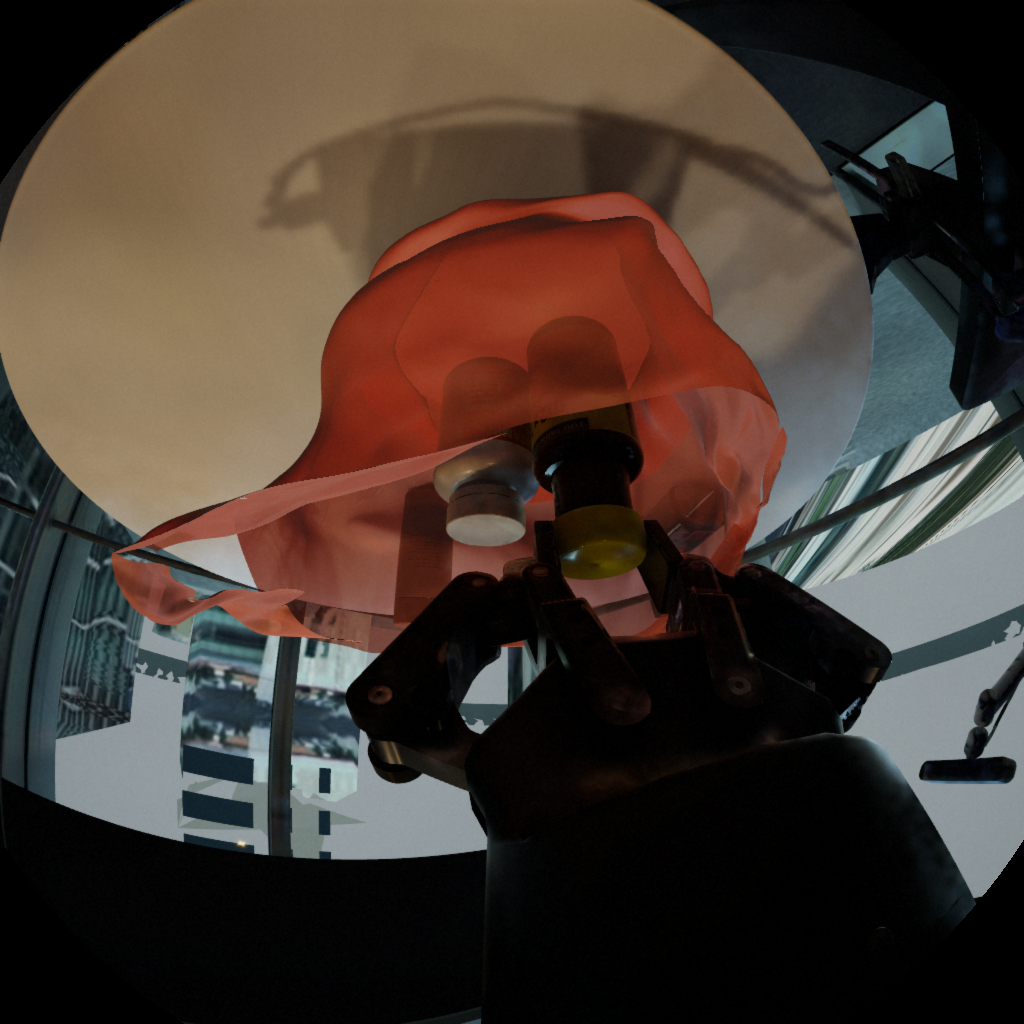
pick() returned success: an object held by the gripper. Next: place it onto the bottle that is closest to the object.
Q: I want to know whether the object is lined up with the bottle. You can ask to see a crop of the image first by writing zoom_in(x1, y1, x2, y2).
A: zoom_in(500, 450, 650, 600)
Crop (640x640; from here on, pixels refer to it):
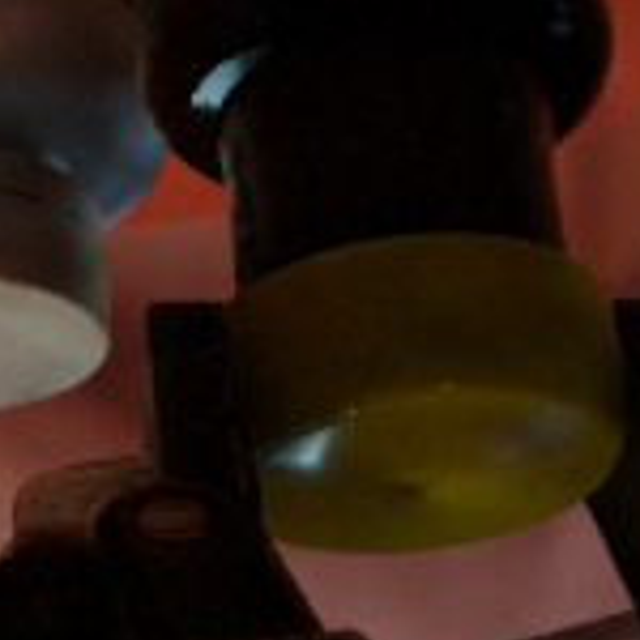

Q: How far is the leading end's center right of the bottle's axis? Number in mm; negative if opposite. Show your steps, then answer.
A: Leading end at [405, 342], bottle at [405, 303]
Gap along the axis ≈ 4.0 mm
Pushed straight on, it lands at [401, 303]
Its miss has a component of 4.0 px left
Scale that way ≈ 10.31 px/mm
Offset = 4.0 / 10.31 = 0.4 mm
Final answer: -0.4

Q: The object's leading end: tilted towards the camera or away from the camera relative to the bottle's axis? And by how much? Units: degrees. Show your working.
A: Leading end at [405, 342]
10 mm back along its center line: [417, 436]
If it were straight, that would be at [415, 439]
The difference has a component of 2.5 px towards the camera
At about 3.73 px/mm, that's 2.5 / 3.73 = 0.7 mm
Its rear end leans asin(0.7 / 10) = 4° that way, so its leading end points away from the camera
Final answer: 4° away

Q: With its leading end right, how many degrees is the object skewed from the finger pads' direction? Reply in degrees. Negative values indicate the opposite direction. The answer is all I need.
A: -1

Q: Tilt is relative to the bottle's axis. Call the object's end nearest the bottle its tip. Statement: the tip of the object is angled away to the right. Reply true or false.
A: false

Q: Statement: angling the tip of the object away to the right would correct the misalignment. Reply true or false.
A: true

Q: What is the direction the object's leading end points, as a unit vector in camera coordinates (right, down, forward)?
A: [-0.02, -0.86, 0.51]

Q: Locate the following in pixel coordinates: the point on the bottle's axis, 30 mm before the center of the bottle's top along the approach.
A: [434, 604]
